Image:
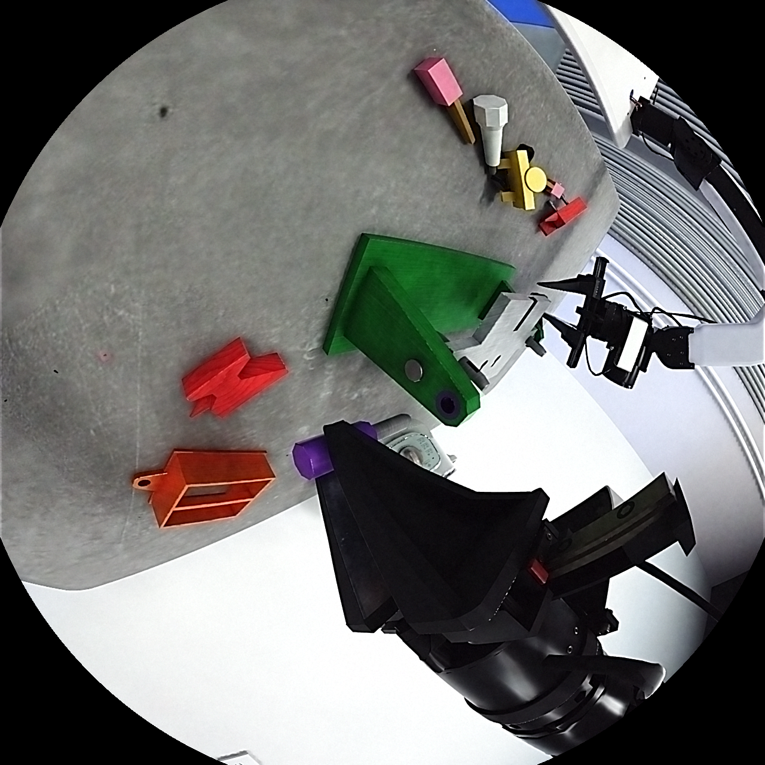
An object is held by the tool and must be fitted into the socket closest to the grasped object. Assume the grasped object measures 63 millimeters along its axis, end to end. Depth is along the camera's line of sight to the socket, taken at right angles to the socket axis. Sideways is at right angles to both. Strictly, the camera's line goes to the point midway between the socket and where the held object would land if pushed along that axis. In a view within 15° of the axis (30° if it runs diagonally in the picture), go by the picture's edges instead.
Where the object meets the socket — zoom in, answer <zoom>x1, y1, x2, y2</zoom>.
<zoom>360, 370, 480, 490</zoom>
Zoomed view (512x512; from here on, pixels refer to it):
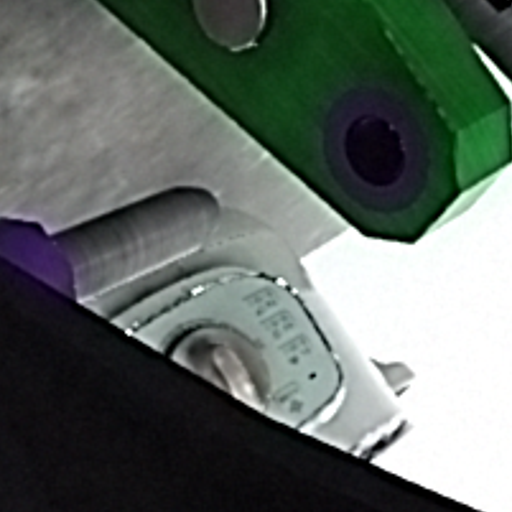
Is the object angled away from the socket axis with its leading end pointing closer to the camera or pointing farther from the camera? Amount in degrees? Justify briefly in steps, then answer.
If it were straight, the object would be seen about 49° from end-on
It's seen about 42° from end-on
Its tail end leans 49 - 42 = 7° closer to the camera, so its leading end points farther from the camera
Answer: 7 deg farther
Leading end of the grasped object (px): (203, 210)
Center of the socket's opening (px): (375, 150)
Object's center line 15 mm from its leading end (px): (120, 245)
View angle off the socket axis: 41 deg
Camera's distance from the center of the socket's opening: 16.8 cm
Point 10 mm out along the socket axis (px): (330, 172)
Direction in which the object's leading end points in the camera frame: [0.68, -0.17, 0.71]
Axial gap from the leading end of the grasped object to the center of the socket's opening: 31.4 mm
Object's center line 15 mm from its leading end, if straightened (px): (111, 251)
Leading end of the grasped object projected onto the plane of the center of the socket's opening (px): (358, 137)
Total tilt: 7 deg
